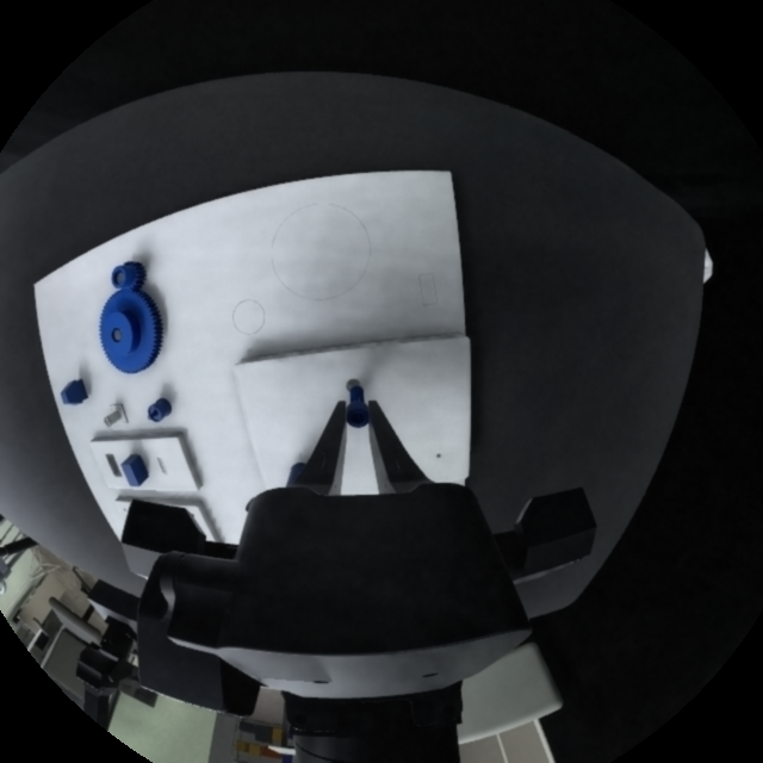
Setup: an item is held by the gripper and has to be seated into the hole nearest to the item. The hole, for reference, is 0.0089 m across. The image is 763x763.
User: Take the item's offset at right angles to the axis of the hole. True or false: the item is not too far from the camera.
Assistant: False
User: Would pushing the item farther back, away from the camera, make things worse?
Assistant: Yes
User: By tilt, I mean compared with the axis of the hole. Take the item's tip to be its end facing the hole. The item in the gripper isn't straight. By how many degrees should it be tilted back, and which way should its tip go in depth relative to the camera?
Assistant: 12.4°, tip away from the camera
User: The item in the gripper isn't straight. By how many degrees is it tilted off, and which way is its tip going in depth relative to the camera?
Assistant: 12.4°, tip toward the camera
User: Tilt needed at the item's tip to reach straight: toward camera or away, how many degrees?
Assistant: Away, 12.4°
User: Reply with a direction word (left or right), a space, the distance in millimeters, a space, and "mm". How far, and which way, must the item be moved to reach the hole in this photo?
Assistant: left 2 mm
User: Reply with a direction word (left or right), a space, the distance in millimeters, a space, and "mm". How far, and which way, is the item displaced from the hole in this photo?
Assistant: right 2 mm
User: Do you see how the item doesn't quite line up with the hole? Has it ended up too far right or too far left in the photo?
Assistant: It's ended up too far right.
